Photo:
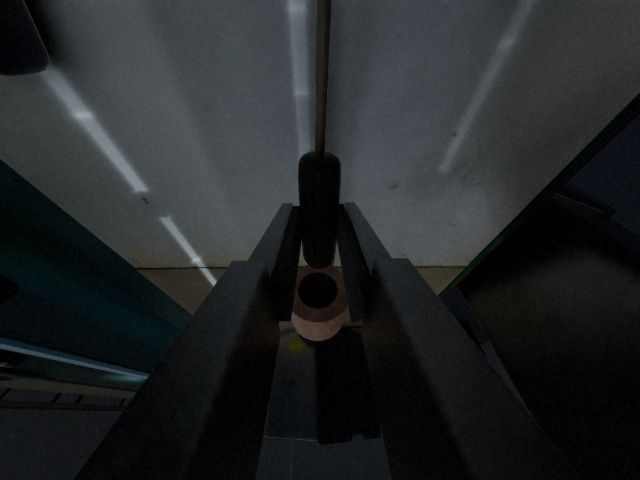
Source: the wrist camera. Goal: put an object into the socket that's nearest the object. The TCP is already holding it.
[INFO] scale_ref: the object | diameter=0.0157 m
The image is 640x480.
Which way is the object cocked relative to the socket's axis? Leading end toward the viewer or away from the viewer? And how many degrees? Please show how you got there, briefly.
Leading end at (318, 259)
50 mm back along its center line: (319, 167)
If it were straight, that would be at (319, 164)
The difference has a component of 2.1 px toward the viewer
At about 1.45 px/mm, that's 2.1 / 1.45 = 1.4 mm
Its tail end leans asin(1.4 / 50) = 2° that way, so its leading end points away from the viewer
=> away, 2°
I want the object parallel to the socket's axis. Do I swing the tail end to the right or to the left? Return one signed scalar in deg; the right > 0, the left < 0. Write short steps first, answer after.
Leading end at (318, 259)
50 mm back along its center line: (319, 167)
If it were straight, that would be at (319, 164)
The difference has a component of 0.2 px to the left
At about 3.15 px/mm, that's 0.2 / 3.15 = 0.1 mm
Its tail end leans asin(0.1 / 50) = 0° that way
=> 0
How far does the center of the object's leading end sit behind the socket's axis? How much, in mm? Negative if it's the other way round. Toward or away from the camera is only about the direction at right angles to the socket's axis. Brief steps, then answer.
Leading end at (318, 259), socket at (317, 289)
Gap along the axis ≈ 18.5 mm
Pushed straight in, it lands at (318, 278)
Its miss has a component of 10.4 px away from the viewer
Scale that way ≈ 1.55 px/mm
Offset = 10.4 / 1.55 = 6.7 mm
=> 6.7
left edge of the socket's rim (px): (299, 289)
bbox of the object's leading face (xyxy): [305, 249, 331, 270]
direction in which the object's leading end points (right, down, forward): [-0.01, 0.66, 0.75]
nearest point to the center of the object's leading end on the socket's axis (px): (318, 270)
